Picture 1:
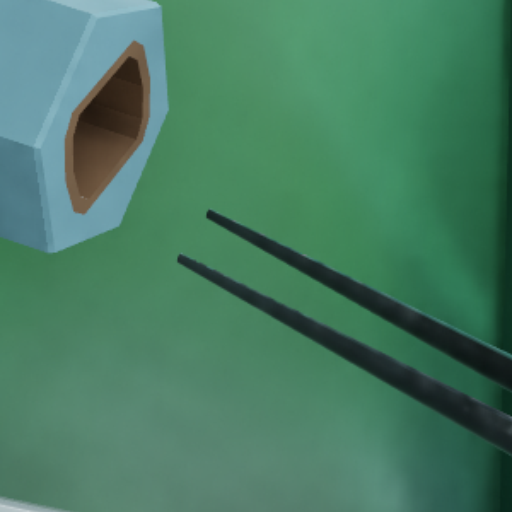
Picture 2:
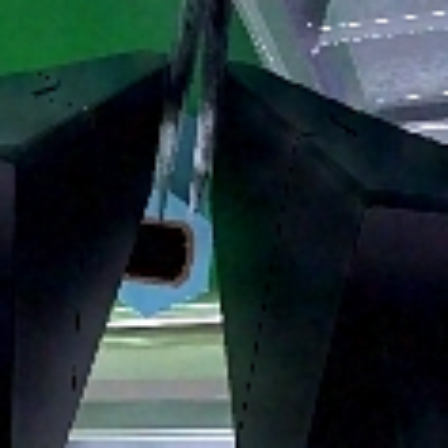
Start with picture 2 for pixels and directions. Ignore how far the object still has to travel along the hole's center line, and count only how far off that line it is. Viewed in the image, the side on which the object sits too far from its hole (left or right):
Right
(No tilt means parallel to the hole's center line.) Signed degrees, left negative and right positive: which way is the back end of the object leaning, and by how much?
+2°
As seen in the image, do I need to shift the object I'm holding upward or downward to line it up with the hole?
downward
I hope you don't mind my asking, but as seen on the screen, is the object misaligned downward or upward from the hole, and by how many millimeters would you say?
Upward, 7 mm
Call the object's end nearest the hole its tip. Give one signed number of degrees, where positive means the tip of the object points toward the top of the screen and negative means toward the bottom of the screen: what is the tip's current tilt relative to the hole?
-15
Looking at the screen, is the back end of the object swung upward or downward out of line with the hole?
upward
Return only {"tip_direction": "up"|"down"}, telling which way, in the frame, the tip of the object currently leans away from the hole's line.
{"tip_direction": "down"}
